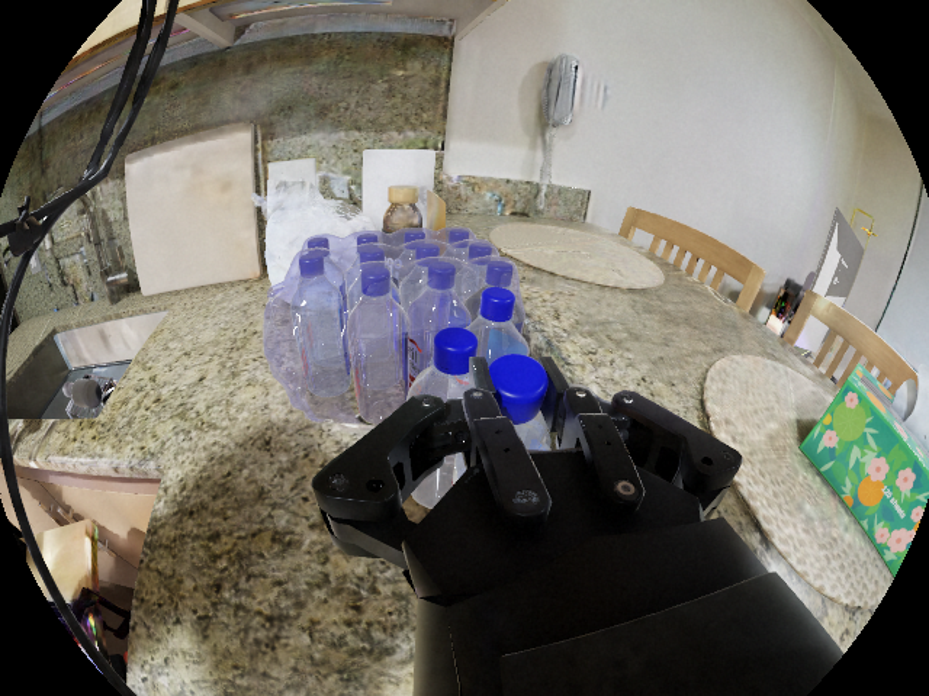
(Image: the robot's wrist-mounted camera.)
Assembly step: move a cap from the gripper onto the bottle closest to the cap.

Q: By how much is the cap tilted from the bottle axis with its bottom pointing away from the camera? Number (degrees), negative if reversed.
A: 11

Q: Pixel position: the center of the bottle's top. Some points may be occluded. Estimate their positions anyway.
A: [529, 413]

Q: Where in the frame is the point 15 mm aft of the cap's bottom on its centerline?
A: [516, 381]

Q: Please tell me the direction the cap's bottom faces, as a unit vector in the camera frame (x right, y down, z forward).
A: [-0.03, 0.71, 0.71]

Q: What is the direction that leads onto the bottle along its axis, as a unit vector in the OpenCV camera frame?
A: [-0.09, 0.82, 0.56]

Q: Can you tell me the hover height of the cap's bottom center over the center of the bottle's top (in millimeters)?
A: 7 mm

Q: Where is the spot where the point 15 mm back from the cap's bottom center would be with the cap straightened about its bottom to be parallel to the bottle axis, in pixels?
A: [517, 377]

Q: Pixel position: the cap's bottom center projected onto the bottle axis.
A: [532, 403]

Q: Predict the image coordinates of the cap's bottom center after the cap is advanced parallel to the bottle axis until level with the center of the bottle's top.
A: [509, 410]
